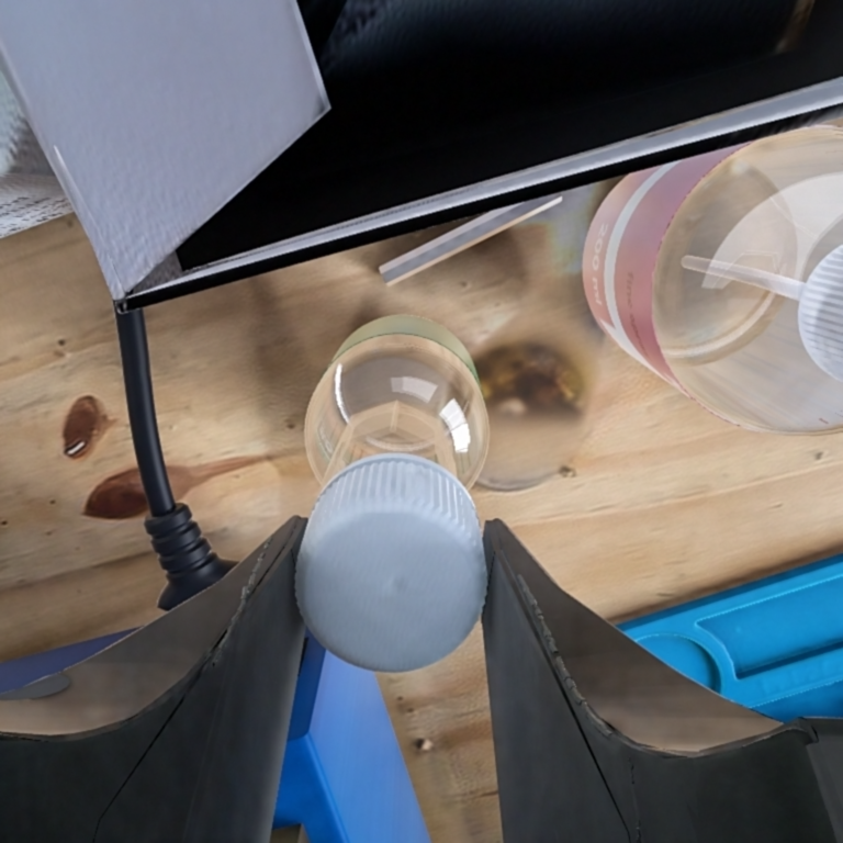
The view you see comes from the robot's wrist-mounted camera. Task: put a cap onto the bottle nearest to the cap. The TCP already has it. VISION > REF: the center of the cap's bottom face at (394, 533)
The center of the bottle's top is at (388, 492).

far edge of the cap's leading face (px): (387, 610)
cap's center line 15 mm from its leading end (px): (392, 568)
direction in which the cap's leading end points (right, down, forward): [0.00, -0.26, 0.96]
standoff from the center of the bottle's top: 6.0 mm
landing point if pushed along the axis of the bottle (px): (395, 521)
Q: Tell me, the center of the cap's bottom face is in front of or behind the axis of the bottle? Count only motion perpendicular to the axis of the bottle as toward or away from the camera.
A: behind
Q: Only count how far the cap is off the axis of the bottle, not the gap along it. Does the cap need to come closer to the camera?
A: Yes.
